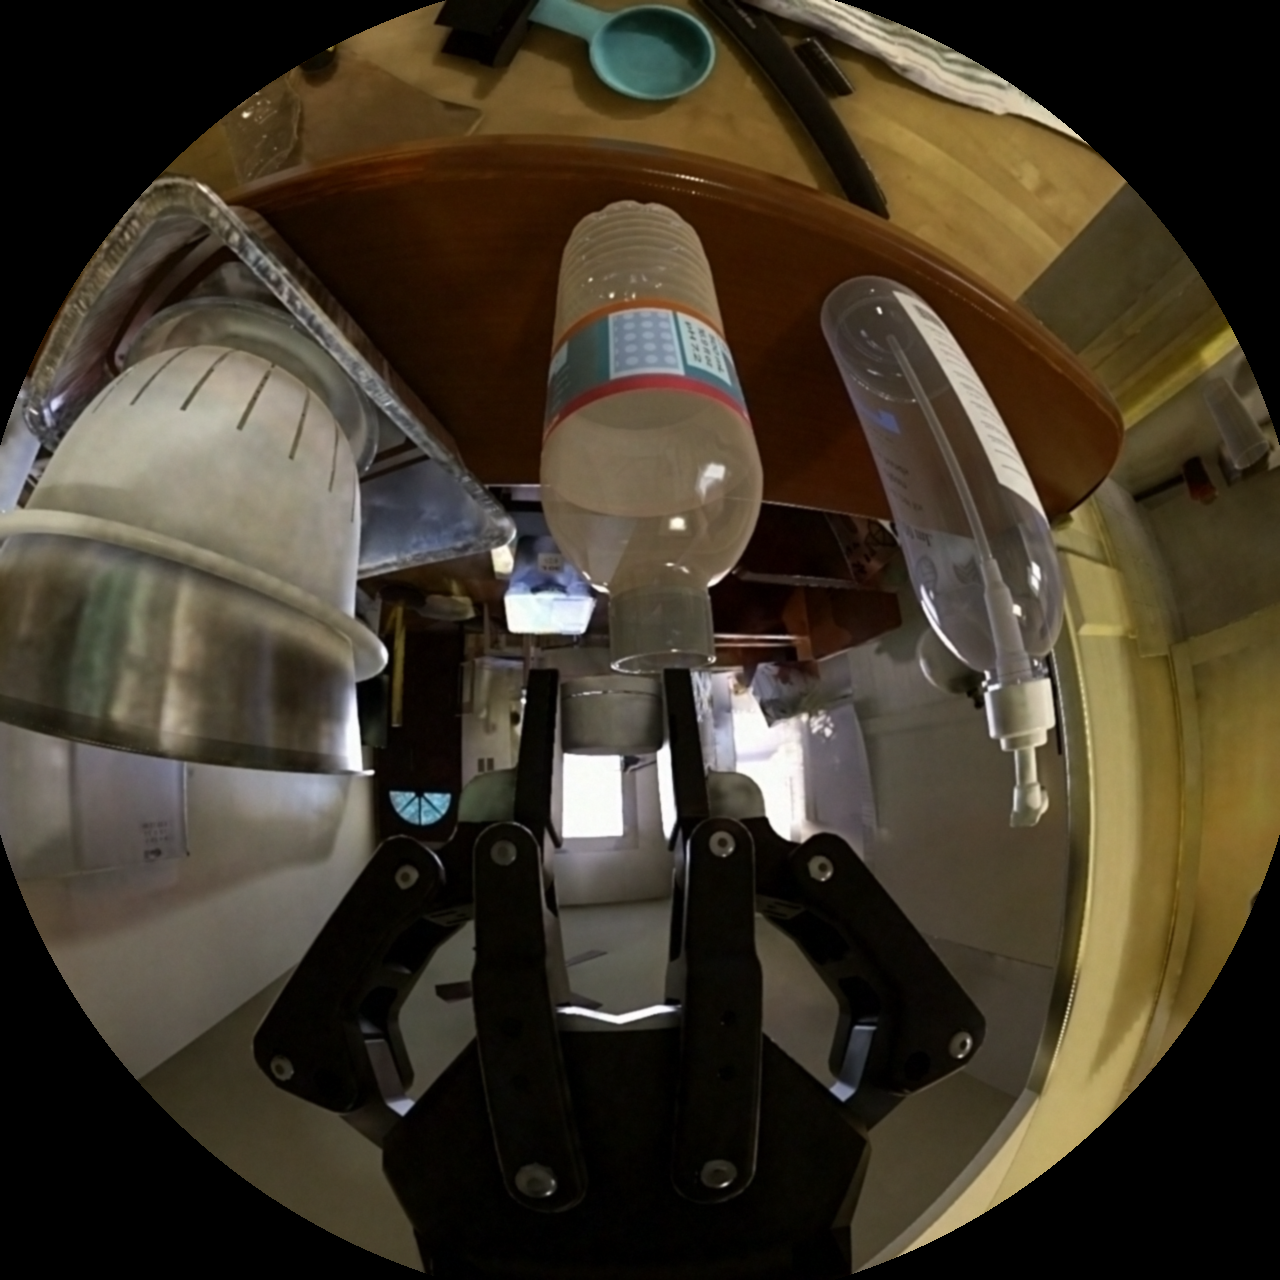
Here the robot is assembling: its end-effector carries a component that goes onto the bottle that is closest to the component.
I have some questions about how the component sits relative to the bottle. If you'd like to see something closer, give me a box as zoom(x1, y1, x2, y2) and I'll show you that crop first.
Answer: zoom(450, 580, 790, 920)
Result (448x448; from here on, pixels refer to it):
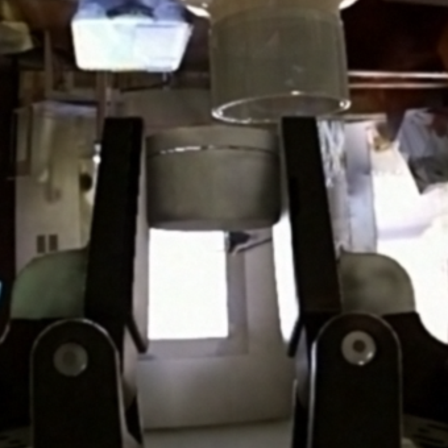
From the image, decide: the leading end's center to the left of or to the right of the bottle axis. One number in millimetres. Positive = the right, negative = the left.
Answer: -13
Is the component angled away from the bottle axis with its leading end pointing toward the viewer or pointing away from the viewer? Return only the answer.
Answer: away
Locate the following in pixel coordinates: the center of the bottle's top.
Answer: (281, 110)
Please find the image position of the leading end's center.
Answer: (210, 144)
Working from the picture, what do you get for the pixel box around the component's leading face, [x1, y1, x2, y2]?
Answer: [139, 124, 282, 159]
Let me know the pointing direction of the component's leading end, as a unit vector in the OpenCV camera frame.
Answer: [-0.04, -0.94, 0.34]
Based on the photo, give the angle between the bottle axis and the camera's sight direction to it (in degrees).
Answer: 78°
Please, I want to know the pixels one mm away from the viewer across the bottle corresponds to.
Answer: 1.1
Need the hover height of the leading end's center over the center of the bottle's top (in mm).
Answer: 6 mm
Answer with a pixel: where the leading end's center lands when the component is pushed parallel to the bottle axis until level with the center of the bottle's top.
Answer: (209, 112)
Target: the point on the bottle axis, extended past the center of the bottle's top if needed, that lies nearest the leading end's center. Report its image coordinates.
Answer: (282, 141)
